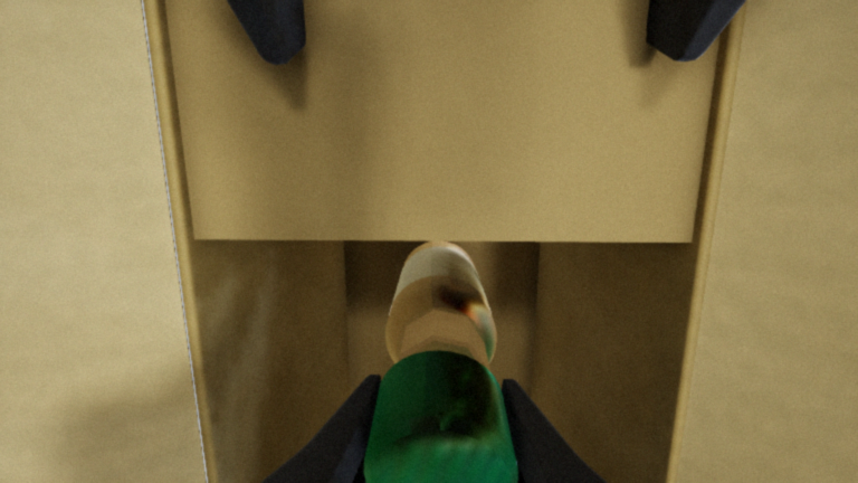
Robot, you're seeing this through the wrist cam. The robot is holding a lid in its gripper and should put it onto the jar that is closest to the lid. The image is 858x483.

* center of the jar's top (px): (441, 381)
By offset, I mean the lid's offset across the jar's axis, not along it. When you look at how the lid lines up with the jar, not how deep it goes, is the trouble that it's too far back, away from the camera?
Yes
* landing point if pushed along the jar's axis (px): (440, 387)
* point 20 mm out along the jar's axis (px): (441, 430)
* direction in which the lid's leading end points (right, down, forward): [0.04, -0.35, 0.94]
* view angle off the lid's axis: 42 deg
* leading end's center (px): (440, 402)
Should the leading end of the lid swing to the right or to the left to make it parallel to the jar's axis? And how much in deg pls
0 deg
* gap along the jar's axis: 6.9 mm
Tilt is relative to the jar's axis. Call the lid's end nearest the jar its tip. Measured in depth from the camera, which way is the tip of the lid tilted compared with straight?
Toward the camera
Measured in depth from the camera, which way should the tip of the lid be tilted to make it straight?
Away from the camera
